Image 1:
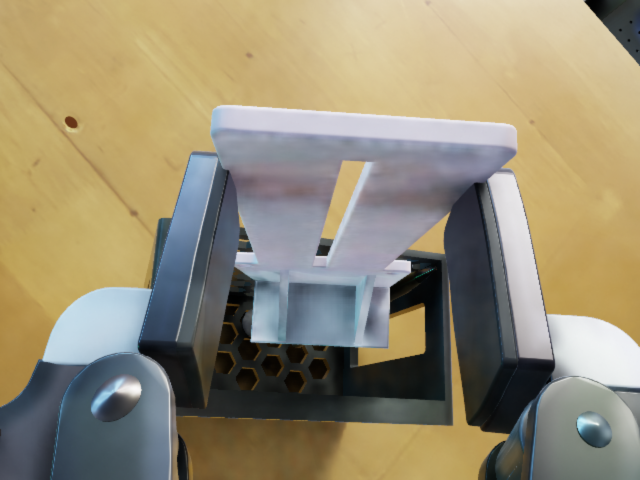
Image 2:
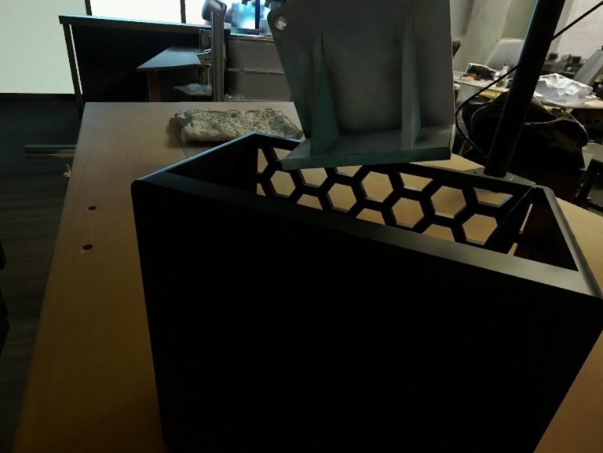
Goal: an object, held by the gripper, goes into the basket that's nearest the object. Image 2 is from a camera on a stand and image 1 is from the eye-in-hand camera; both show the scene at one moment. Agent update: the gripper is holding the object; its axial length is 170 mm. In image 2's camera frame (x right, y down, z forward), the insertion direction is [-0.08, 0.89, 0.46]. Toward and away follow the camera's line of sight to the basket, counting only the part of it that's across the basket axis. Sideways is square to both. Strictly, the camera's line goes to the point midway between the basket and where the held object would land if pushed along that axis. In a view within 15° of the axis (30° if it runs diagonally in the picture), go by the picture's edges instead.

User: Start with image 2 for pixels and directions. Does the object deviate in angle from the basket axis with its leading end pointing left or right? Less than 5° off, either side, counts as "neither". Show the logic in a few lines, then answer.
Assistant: Leading end at [369, 151]
30 mm back along its center line: [357, 59]
If it were straight, that would be at [384, 58]
The difference has a component of 26.1 px left
At about 3.2 px/mm, that's 26.1 / 3.2 = 8.2 mm
Its back end leans asin(8.2 / 30) = 16° that way, so its leading end points right
=> right
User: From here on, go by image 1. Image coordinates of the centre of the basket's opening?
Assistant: [313, 316]
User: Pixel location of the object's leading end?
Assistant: [321, 310]
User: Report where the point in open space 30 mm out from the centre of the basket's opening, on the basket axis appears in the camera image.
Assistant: [337, 304]
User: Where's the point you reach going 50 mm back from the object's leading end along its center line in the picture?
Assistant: [329, 297]
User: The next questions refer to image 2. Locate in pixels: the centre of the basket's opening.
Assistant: [364, 180]
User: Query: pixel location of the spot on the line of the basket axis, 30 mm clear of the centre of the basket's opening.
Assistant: [378, 93]
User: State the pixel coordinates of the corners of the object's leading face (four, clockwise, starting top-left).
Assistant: [283, 170], [311, 144], [455, 131], [450, 160]
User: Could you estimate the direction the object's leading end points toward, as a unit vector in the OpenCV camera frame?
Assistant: [0.20, 0.87, 0.44]
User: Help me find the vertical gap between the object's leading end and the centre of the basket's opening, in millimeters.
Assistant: 10.5 mm
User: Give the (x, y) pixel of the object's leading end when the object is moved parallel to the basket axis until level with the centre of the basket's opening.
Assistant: [364, 179]
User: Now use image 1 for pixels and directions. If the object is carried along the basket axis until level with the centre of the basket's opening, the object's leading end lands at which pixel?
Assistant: [313, 314]
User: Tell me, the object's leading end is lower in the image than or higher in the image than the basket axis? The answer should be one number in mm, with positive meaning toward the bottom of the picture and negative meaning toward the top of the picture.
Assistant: -0.9
